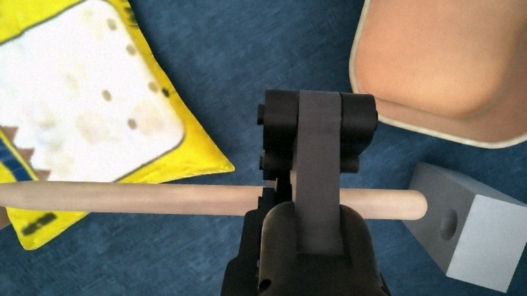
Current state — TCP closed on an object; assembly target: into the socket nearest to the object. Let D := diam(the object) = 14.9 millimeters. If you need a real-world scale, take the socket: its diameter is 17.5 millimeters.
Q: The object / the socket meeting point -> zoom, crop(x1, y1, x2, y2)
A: crop(317, 86, 527, 296)
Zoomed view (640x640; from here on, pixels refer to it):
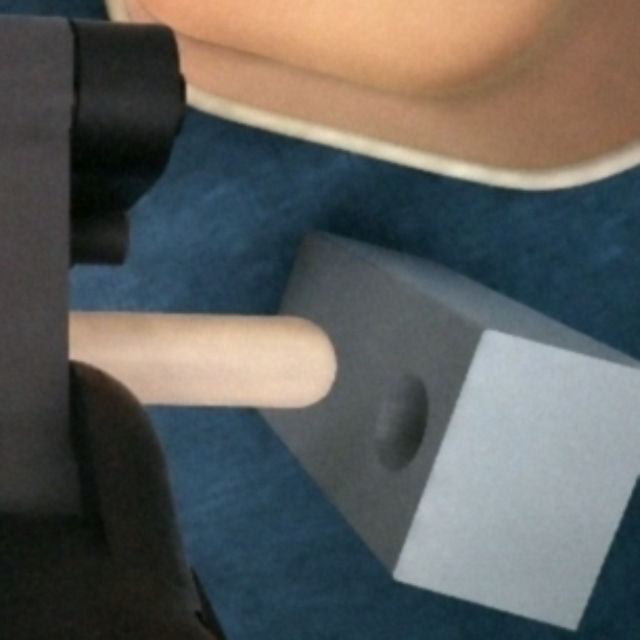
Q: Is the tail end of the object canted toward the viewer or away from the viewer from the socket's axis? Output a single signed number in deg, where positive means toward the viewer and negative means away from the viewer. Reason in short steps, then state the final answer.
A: If it were straight, the object would be seen about 68° from end-on
It's seen about 62° from end-on
Its tail end leans 68 - 62 = 6° toward the viewer, so its leading end points away from the viewer
=> +6
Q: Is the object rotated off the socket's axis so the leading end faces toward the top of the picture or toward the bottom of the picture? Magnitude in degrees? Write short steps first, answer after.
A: Leading end at (324, 362)
30 mm back along its center line: (149, 358)
If it were straight, that would be at (149, 315)
The difference has a component of 41.6 px toward the bottom of the picture
At about 5.97 px/mm, that's 41.6 / 5.97 = 7.0 mm
Its tail end leans asin(7.0 / 30) = 13° that way, so its leading end points toward the top of the picture
=> up, 13 degrees
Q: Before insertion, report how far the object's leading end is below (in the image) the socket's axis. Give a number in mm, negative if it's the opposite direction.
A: -6.4
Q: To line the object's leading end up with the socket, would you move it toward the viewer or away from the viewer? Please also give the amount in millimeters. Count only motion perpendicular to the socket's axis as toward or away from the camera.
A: away, 9.6 mm
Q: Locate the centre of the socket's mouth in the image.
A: (400, 422)
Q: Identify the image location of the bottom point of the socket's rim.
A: (389, 471)
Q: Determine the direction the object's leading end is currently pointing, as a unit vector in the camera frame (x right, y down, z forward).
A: [1.00, 0.04, 0.07]
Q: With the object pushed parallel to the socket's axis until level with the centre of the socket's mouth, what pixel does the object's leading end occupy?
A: (437, 393)
